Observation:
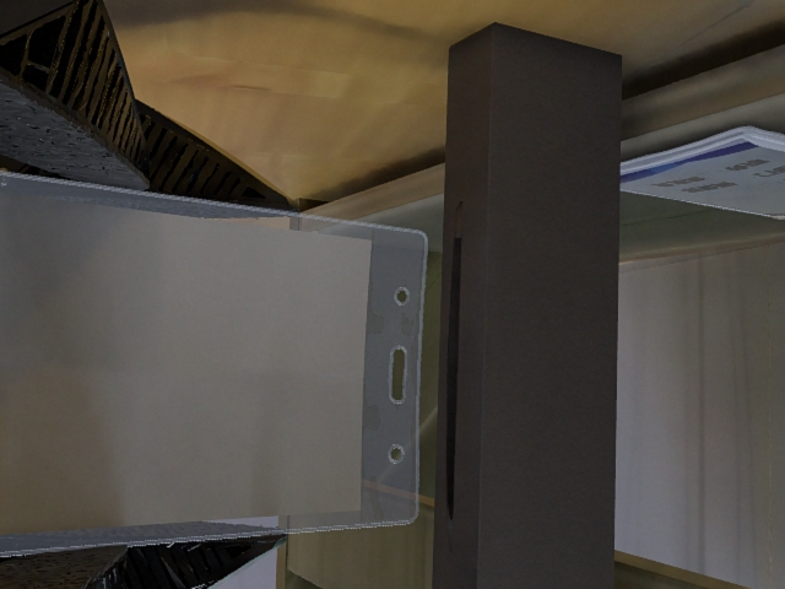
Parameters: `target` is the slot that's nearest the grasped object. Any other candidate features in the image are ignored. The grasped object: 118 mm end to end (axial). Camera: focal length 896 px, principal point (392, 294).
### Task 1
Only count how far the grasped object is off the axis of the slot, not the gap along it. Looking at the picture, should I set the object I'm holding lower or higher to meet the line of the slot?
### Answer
higher
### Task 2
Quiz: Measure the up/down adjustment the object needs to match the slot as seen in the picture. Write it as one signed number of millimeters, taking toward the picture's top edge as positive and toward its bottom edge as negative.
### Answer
+1 mm
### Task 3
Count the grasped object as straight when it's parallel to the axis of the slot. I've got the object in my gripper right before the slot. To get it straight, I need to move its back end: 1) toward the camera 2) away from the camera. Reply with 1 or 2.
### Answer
2
